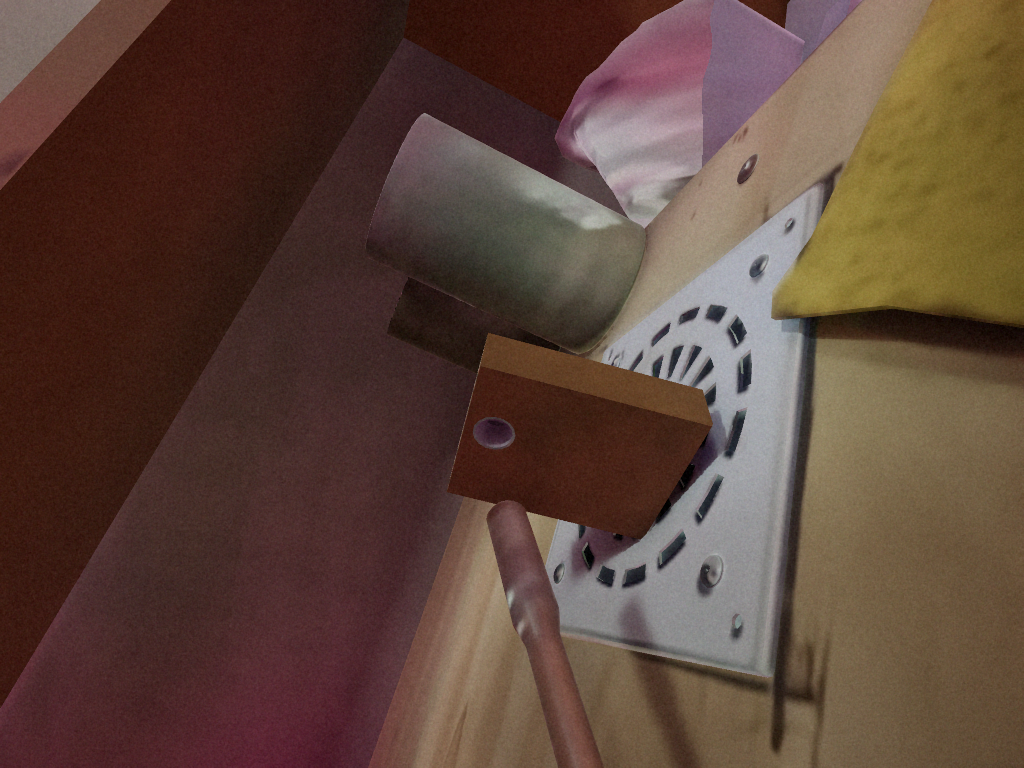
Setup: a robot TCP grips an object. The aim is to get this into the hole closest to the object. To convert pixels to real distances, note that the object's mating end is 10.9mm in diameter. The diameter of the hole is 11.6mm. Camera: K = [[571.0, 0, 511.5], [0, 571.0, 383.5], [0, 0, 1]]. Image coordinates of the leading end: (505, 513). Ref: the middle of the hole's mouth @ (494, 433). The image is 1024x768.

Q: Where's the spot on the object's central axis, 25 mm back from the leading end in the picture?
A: (526, 586)
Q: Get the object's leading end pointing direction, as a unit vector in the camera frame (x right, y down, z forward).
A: [-0.21, -0.50, 0.84]
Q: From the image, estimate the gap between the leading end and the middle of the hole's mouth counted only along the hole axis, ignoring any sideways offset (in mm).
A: 29
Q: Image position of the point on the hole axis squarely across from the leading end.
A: (481, 502)
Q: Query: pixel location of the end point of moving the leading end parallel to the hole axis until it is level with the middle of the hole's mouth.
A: (514, 443)
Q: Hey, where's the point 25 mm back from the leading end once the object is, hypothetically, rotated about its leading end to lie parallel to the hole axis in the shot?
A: (494, 593)
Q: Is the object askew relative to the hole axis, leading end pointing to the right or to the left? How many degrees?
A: 17° left
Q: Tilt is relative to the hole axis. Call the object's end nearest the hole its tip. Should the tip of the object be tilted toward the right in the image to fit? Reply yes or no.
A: yes
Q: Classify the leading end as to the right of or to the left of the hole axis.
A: Right
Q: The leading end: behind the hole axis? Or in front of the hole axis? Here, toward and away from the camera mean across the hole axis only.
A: Behind
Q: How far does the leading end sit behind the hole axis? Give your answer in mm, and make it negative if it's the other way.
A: +3
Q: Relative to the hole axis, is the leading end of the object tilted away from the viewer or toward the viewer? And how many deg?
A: 7° away
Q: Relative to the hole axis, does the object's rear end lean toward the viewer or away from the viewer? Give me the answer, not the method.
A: Toward
